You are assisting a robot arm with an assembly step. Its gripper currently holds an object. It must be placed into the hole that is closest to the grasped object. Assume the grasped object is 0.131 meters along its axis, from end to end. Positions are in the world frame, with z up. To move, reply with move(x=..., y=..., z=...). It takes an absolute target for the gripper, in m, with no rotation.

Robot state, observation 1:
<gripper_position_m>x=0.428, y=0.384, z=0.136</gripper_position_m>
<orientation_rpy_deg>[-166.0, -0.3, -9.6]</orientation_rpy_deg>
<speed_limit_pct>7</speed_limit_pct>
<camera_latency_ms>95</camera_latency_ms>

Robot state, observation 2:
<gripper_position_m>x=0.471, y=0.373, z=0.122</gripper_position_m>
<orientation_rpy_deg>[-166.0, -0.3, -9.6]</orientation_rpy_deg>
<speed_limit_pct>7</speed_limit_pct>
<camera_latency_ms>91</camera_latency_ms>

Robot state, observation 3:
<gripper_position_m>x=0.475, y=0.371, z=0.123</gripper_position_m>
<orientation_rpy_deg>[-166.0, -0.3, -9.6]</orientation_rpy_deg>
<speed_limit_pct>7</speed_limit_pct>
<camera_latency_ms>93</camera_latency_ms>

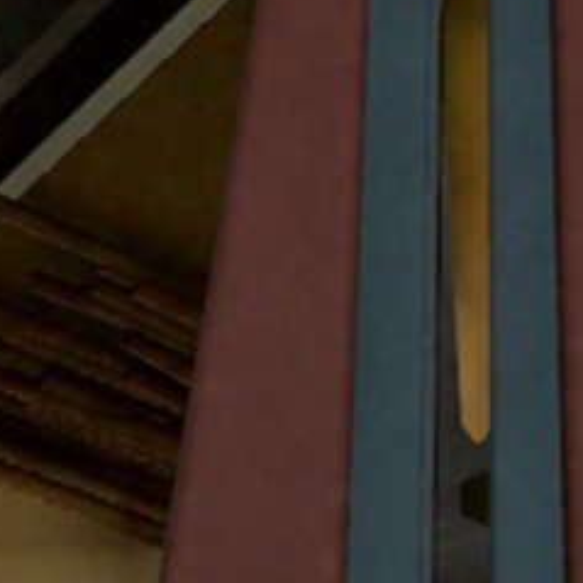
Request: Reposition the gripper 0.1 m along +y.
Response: move(x=0.475, y=0.471, z=0.123)
